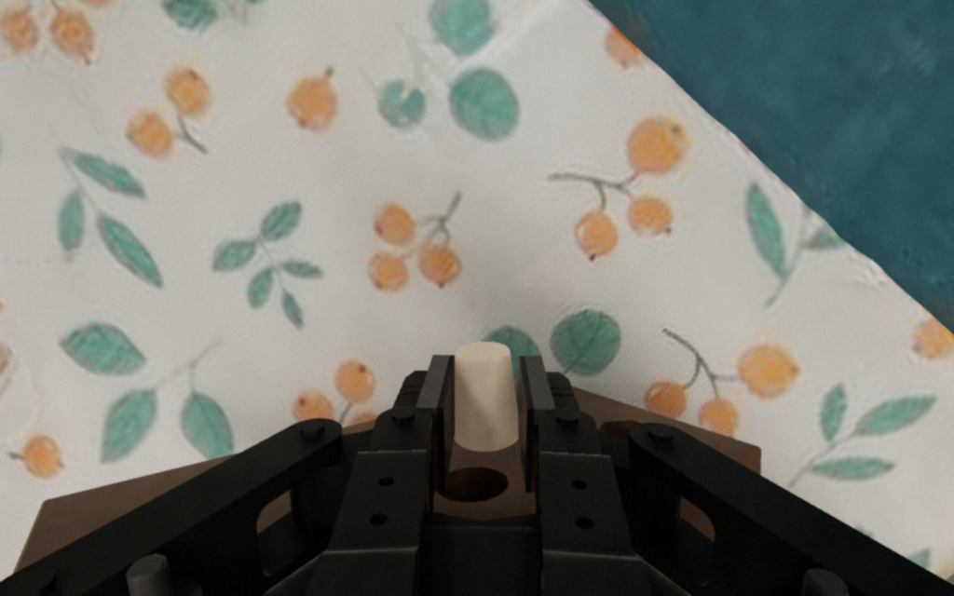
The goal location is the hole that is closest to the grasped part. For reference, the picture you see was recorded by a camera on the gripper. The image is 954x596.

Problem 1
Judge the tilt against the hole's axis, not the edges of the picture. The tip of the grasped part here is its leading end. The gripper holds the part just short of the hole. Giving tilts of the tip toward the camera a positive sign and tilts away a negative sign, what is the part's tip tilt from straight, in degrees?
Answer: -8°
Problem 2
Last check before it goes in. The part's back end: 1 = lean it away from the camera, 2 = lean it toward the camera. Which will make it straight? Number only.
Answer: 1
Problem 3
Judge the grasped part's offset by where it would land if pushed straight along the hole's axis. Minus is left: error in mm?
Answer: 5 mm
